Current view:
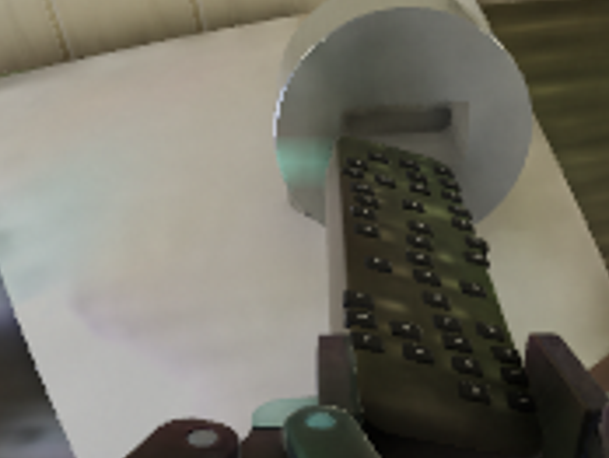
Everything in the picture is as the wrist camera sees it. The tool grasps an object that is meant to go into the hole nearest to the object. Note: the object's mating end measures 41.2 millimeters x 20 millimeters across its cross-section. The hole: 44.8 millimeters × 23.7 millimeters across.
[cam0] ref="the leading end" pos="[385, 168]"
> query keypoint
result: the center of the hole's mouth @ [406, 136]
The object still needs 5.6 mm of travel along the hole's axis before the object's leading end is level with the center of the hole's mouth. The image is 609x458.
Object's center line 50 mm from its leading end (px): [399, 239]
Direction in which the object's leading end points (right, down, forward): [0.02, -0.46, 0.89]
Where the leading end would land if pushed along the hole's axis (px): [383, 161]
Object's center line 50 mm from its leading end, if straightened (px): [403, 240]
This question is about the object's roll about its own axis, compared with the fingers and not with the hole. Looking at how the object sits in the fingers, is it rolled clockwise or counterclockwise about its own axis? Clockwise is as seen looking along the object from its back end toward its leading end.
Clockwise
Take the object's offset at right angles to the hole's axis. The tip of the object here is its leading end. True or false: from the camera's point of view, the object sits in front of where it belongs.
False
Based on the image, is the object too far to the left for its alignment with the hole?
Yes
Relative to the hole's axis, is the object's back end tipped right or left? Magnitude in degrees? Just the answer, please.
Left, 1.2°
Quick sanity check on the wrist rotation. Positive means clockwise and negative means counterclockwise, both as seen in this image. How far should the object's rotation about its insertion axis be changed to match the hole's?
-19.2°
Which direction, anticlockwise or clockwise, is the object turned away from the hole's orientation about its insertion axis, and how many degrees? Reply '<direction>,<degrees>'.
clockwise,19.2
